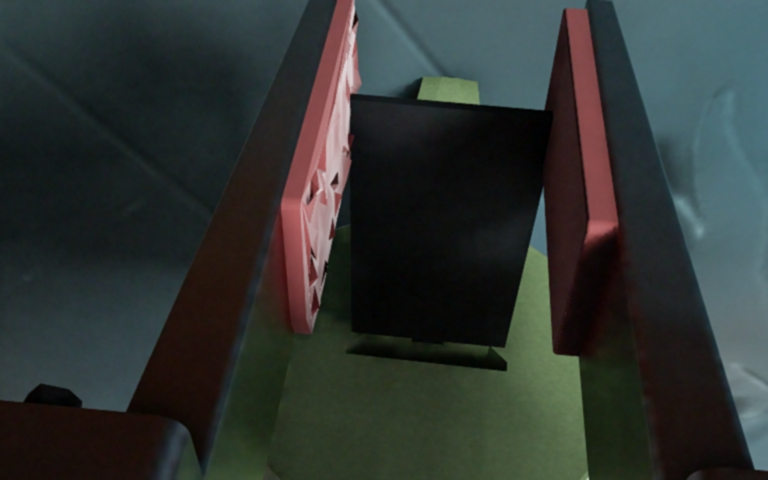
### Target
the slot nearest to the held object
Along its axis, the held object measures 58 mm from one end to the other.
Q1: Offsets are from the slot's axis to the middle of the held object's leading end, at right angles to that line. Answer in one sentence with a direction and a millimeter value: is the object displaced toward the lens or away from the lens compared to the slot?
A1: It is displaced 2 mm away from the lens.
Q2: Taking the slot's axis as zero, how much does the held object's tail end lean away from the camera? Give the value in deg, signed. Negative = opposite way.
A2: -1
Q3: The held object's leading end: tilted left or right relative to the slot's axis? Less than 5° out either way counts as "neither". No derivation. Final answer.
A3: neither
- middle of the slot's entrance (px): (426, 350)
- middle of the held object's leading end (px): (427, 339)
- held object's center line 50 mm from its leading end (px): (449, 140)
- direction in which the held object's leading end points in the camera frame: [-0.02, 0.67, 0.74]
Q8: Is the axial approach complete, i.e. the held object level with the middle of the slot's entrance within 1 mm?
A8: yes
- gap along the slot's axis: 0 mm
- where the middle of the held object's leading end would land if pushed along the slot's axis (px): (427, 339)
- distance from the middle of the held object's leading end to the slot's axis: 2 mm
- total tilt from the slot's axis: 1°
